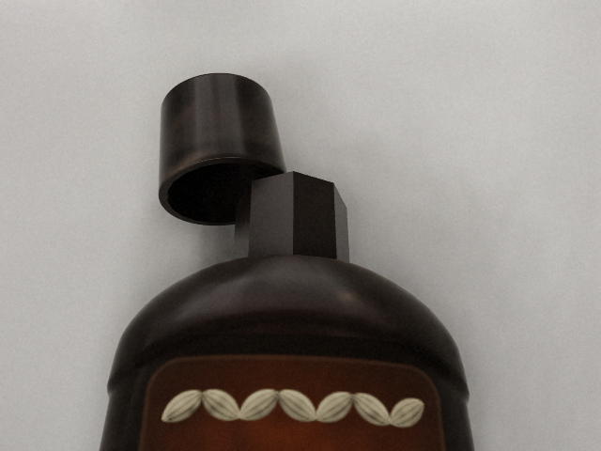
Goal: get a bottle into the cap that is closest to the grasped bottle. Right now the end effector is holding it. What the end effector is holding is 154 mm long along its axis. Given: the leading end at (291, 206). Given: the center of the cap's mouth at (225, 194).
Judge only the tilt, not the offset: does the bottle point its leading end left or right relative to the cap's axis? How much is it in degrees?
Right, 7 degrees
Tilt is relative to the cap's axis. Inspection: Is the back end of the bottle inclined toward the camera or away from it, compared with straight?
The back end is inclined 8° toward the camera.
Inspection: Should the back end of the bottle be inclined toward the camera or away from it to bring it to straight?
The back end should be inclined 8° away from the camera.
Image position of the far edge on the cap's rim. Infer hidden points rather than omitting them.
(230, 221)
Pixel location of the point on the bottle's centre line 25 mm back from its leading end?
(291, 299)
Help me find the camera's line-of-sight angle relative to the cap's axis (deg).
59 degrees
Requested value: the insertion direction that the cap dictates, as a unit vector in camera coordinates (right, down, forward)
[-0.13, -0.88, 0.46]
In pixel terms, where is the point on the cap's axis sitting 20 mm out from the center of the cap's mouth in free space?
(232, 270)
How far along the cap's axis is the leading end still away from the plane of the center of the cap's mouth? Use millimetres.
5.2 mm
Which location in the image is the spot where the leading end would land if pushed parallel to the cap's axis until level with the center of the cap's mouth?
(288, 187)
